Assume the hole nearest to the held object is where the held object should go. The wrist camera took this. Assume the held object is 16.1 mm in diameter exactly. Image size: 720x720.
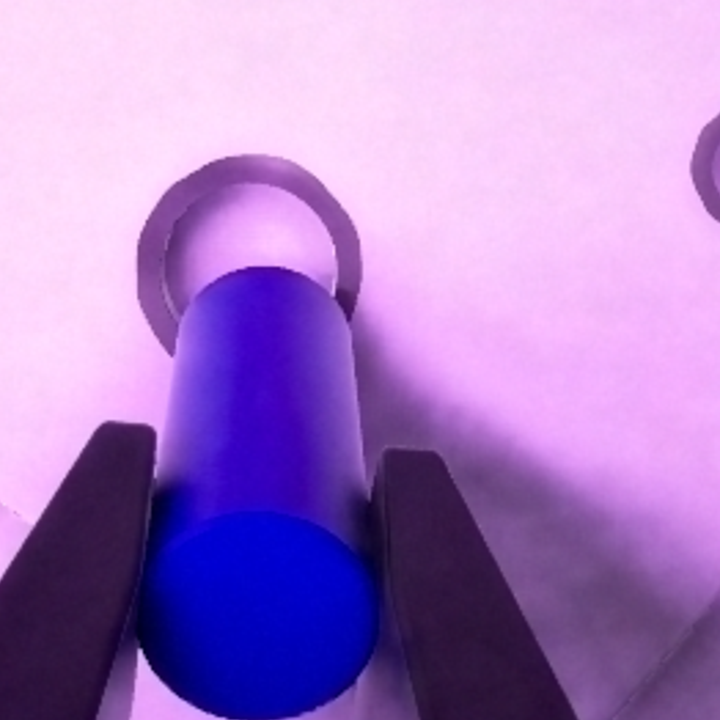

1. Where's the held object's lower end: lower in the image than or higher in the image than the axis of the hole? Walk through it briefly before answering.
Leading end at (264, 346), hole at (248, 272)
Gap along the axis ≈ 7.5 mm
Pushed straight in, it lands at (264, 337)
Its miss has a component of 64.9 px down in the image
Scale that way ≈ 10.35 px/mm
Offset = 64.9 / 10.35 = 6.3 mm
Answer: Lower
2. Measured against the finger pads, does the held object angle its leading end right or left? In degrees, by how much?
1 degree right
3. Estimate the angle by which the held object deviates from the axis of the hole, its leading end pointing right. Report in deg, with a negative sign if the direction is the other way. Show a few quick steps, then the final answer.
Leading end at (264, 346)
30 mm back along its center line: (260, 491)
If it were straight, that would be at (261, 391)
The difference has a component of 0.7 px left
At about 13.3 px/mm, that's 0.7 / 13.3 = 0.1 mm
Its rear end leans asin(0.1 / 30) = 0° that way
Answer: 0
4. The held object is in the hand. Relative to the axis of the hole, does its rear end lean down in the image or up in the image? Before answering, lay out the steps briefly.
Leading end at (264, 346)
30 mm back along its center line: (260, 491)
If it were straight, that would be at (261, 391)
The difference has a component of 102.5 px down in the image
At about 13.11 px/mm, that's 102.5 / 13.11 = 7.8 mm
Its rear end leans asin(7.8 / 30) = 15° that way, so its leading end points up in the image
Answer: Down
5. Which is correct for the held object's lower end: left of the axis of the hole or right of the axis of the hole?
Right
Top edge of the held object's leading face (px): (264, 263)
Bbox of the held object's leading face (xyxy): [177, 263, 351, 425]
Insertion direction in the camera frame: [0.04, -0.14, 0.99]
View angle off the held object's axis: 22 degrees
